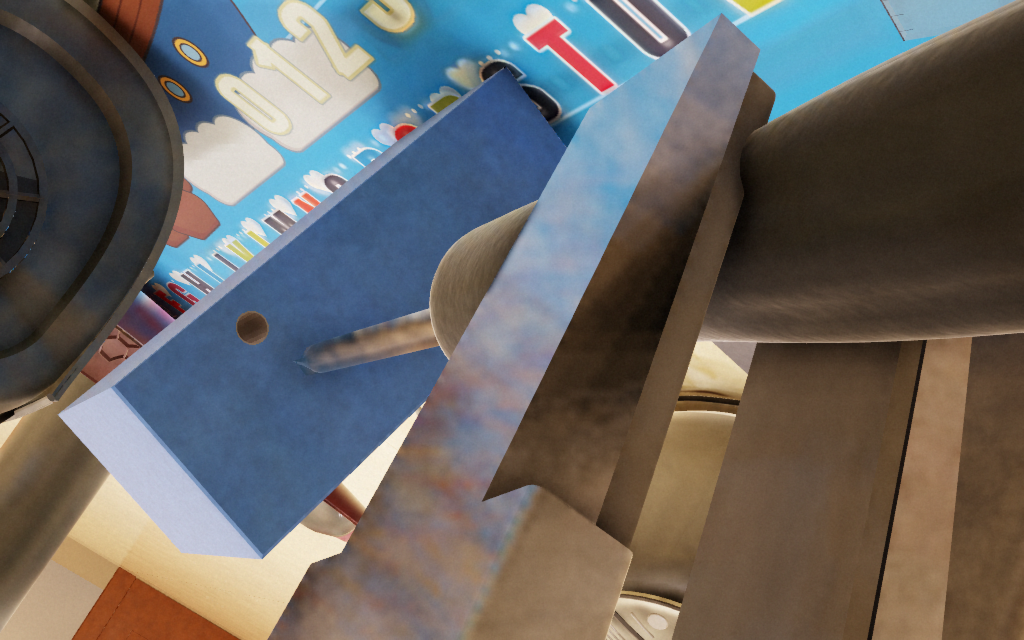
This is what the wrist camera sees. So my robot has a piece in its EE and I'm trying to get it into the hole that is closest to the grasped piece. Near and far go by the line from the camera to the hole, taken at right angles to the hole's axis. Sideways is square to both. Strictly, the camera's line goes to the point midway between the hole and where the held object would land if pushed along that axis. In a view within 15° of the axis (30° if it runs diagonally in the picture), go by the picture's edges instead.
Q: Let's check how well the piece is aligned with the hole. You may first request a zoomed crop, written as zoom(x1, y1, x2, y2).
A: zoom(220, 290, 400, 470)
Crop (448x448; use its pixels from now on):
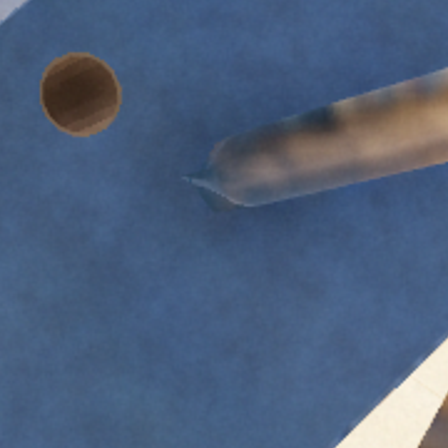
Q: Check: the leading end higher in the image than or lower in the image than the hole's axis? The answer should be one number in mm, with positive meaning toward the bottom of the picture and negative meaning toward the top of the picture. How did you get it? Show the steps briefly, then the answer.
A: Leading end at (198, 182), hole at (80, 94)
Gap along the axis ≈ 16.3 mm
Pushed straight in, it lands at (122, 209)
Its miss has a component of 122.5 px toward the bottom of the picture
Scale that way ≈ 14.23 px/mm
Offset = 122.5 / 14.23 = 8.6 mm
Answer: 8.6
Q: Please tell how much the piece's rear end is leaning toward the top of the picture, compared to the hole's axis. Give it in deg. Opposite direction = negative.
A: -1
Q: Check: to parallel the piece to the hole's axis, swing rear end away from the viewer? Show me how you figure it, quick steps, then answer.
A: If it were straight, the piece would be seen about 20° from end-on
It's seen about 18° from end-on
Its rear end leans 20 - 18 = 2° toward the viewer, so its leading end points away from the viewer
Answer: Yes
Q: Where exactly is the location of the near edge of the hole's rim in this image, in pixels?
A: (45, 108)
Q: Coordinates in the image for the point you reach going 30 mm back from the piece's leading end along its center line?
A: (356, 141)
